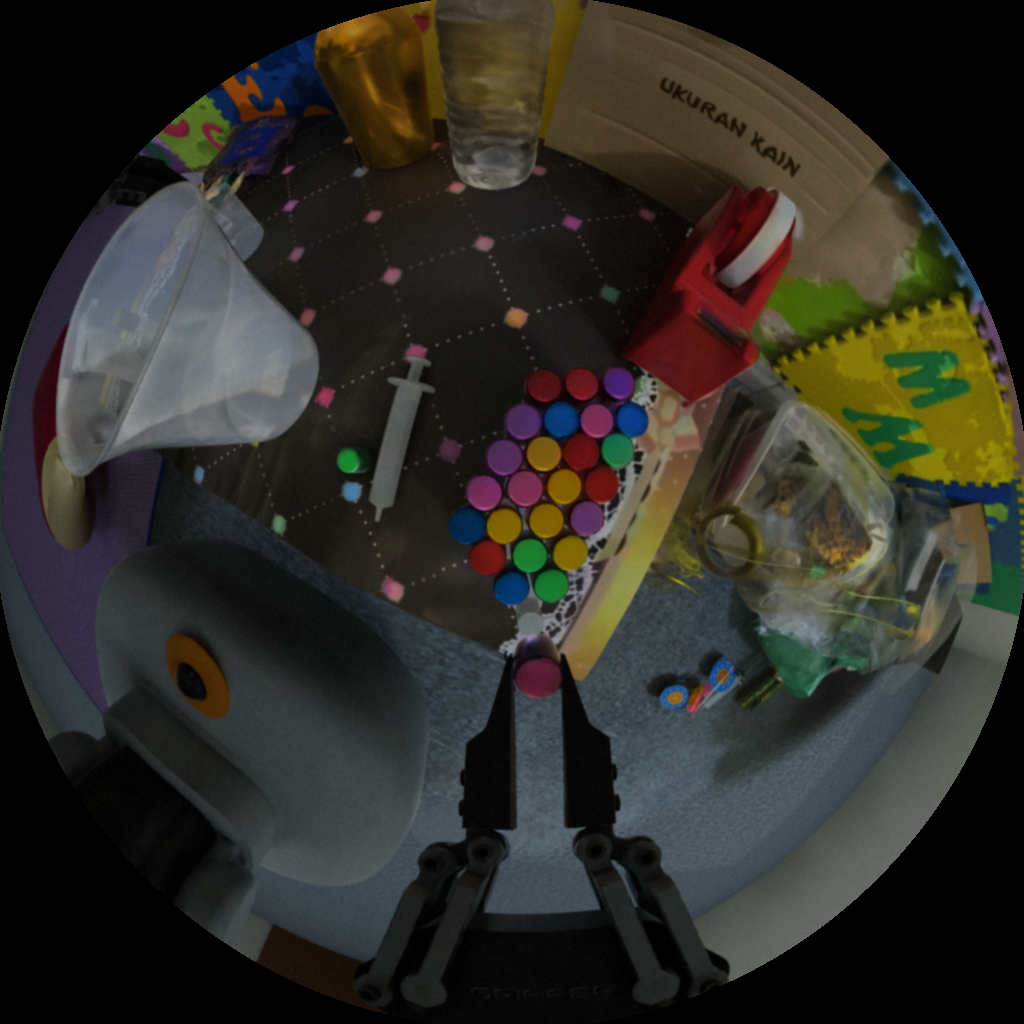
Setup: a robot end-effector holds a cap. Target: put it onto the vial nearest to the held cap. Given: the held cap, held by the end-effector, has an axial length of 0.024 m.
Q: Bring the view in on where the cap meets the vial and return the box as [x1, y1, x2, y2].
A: [470, 600, 580, 710]
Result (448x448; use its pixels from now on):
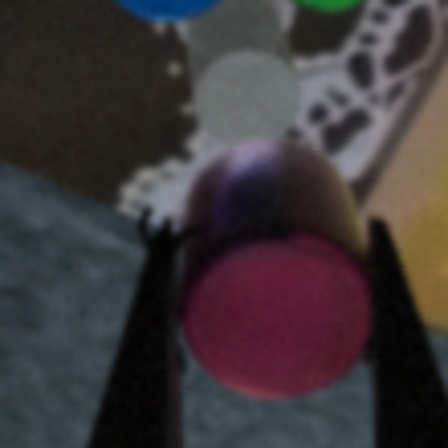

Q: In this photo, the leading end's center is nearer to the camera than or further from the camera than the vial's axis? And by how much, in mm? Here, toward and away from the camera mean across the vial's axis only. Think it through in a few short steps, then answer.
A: Leading end at (269, 216), vial at (248, 100)
Gap along the axis ≈ 25.4 mm
Pushed straight on, it lands at (248, 113)
Its miss has a component of 13.3 px further from the camera
Scale that way ≈ 7.81 px/mm
Offset = 13.3 / 7.81 = 1.7 mm
Final answer: further, 1.7 mm

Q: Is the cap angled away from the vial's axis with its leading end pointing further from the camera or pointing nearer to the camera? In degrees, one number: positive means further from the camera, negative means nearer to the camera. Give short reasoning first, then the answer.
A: If it were straight, the cap would be seen about 29° from end-on
It's seen about 23° from end-on
Its tail end leans 29 - 23 = 6° nearer to the camera, so its leading end points further from the camera
Final answer: 6

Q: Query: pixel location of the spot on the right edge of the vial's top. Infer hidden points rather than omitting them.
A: (302, 88)

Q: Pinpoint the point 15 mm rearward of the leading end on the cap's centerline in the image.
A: (275, 278)

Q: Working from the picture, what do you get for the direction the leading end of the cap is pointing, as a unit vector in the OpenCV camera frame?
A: [0.03, 0.00, 1.00]

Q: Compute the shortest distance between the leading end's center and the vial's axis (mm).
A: 1.7 mm
